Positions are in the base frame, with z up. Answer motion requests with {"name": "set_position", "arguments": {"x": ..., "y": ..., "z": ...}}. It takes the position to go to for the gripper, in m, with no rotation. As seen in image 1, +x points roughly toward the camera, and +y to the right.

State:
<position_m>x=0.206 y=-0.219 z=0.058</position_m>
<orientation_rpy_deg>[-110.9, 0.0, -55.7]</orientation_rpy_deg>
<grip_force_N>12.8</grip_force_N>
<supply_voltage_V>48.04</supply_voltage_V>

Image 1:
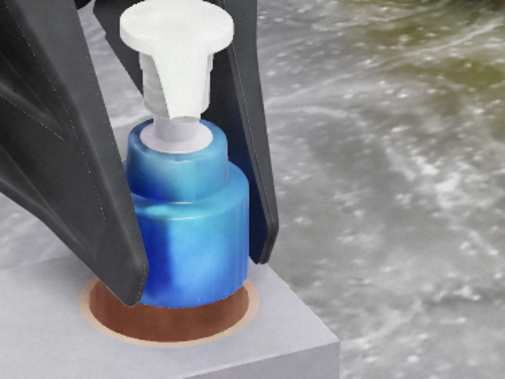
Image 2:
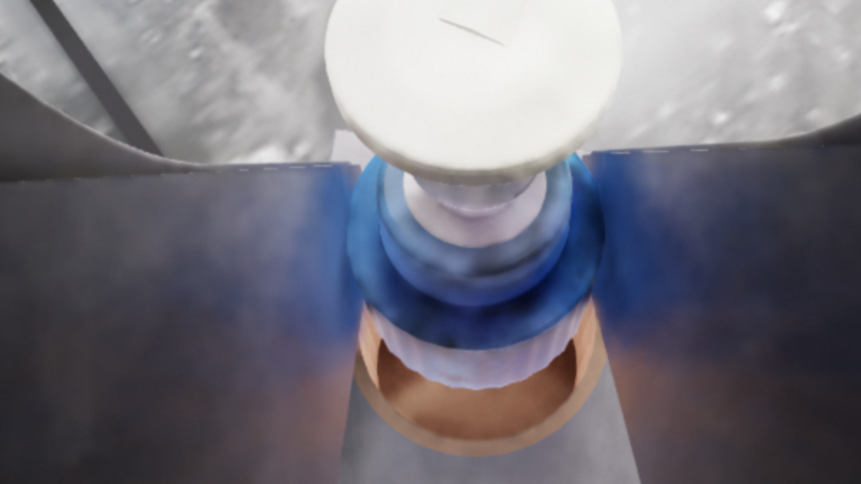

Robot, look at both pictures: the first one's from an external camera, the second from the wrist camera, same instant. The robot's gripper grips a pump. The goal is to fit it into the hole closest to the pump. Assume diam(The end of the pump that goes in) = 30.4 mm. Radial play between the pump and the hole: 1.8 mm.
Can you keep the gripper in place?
{"name": "set_position", "arguments": {"x": 0.206, "y": -0.219, "z": 0.058}}
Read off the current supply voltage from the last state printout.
48.04 V
